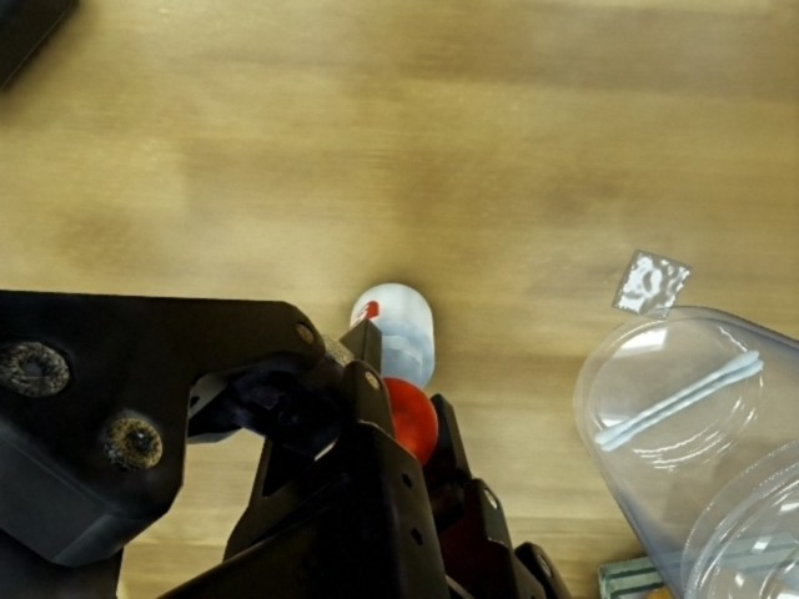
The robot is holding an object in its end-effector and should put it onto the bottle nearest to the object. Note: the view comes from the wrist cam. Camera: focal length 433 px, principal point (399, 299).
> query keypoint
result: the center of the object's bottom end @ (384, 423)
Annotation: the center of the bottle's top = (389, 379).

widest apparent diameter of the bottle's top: 70 px
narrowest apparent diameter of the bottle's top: 62 px
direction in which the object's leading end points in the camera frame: [-0.02, -0.32, 0.95]
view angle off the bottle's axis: 29°
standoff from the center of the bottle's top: 17.9 mm
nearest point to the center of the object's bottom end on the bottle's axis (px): (388, 411)
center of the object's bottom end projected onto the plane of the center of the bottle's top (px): (385, 390)

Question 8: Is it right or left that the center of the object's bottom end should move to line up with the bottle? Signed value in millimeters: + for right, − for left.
+1.0

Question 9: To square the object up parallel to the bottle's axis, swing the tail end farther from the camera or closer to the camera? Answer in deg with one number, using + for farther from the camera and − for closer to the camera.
0

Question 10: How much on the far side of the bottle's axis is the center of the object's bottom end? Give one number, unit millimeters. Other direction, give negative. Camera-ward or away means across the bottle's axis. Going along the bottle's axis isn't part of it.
+3.8

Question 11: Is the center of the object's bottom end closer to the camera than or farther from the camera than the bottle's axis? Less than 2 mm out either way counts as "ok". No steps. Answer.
farther
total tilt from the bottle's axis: 1°
